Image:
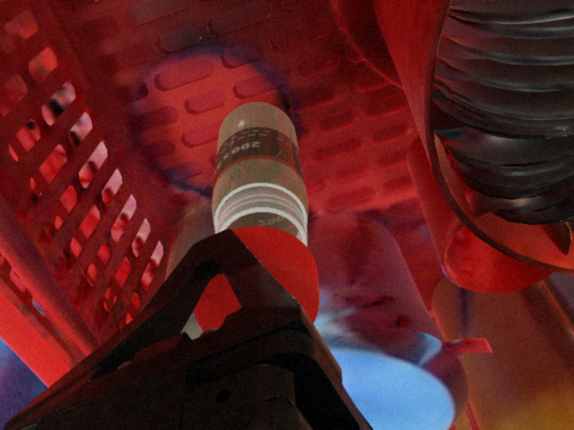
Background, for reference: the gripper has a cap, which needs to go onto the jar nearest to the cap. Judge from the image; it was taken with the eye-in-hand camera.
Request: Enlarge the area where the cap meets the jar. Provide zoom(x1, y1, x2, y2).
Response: zoom(140, 170, 310, 340)
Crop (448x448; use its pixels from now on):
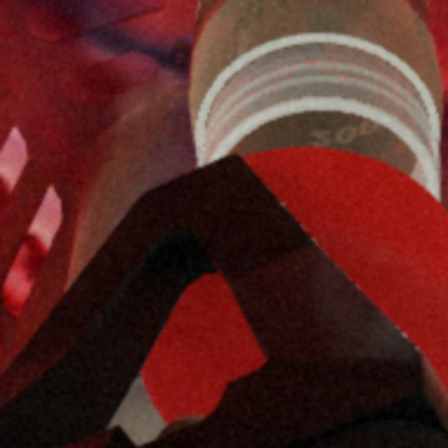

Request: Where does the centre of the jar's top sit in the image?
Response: (320, 202)

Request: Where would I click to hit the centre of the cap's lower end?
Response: (306, 279)

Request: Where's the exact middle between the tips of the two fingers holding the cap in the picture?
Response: (282, 314)

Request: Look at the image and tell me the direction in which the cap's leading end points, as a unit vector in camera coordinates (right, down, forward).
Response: [-0.04, -0.55, 0.84]

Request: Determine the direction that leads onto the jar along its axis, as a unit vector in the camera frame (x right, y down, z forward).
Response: [-0.06, -0.55, 0.84]

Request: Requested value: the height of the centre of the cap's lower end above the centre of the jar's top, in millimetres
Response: 17.4

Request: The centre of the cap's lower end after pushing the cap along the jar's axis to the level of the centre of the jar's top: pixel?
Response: (304, 201)
